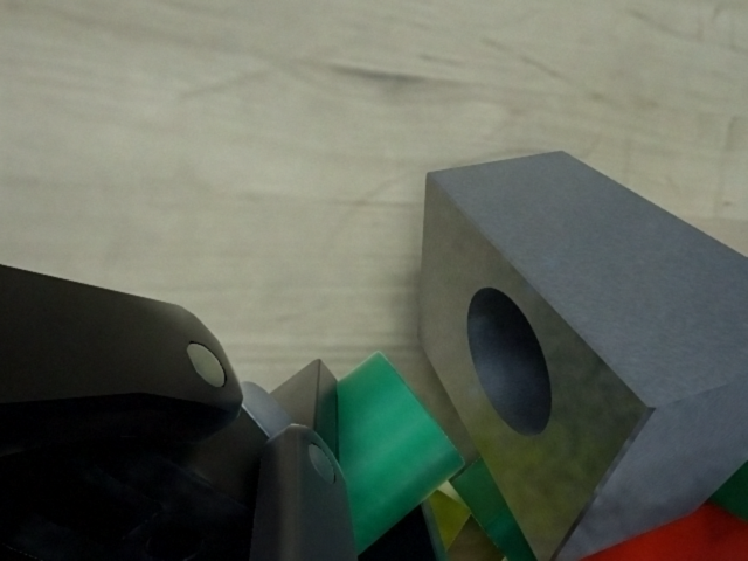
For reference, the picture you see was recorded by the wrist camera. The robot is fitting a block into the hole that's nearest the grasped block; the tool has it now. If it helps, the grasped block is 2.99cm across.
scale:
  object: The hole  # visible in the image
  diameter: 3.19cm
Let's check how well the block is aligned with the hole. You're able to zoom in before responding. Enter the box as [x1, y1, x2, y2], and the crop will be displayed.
[240, 201, 600, 561]
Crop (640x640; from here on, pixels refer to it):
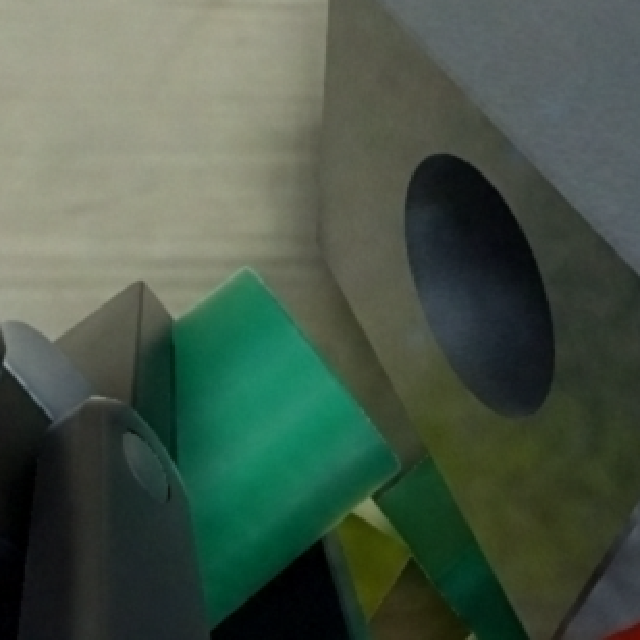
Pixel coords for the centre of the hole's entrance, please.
(467, 282)
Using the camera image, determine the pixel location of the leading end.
(321, 361)
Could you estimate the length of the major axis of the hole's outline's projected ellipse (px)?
278
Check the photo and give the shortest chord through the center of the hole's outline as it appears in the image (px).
123
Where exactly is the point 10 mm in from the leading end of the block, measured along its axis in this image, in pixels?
(257, 413)
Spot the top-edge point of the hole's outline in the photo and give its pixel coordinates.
(423, 159)
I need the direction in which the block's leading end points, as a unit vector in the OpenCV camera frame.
[0.79, -0.60, 0.11]
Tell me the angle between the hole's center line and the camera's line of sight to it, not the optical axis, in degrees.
63.9
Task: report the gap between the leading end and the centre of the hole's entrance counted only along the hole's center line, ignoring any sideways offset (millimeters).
18
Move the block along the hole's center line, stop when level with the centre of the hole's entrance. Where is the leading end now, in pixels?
(452, 323)
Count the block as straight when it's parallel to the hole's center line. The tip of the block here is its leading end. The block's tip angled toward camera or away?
toward
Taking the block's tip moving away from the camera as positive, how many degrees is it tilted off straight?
-12.4°
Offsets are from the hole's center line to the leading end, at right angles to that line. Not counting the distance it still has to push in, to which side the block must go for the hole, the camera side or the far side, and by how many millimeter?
To the camera side, 8 mm.
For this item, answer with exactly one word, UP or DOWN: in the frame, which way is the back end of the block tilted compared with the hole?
DOWN
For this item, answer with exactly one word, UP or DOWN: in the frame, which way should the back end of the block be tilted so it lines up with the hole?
UP
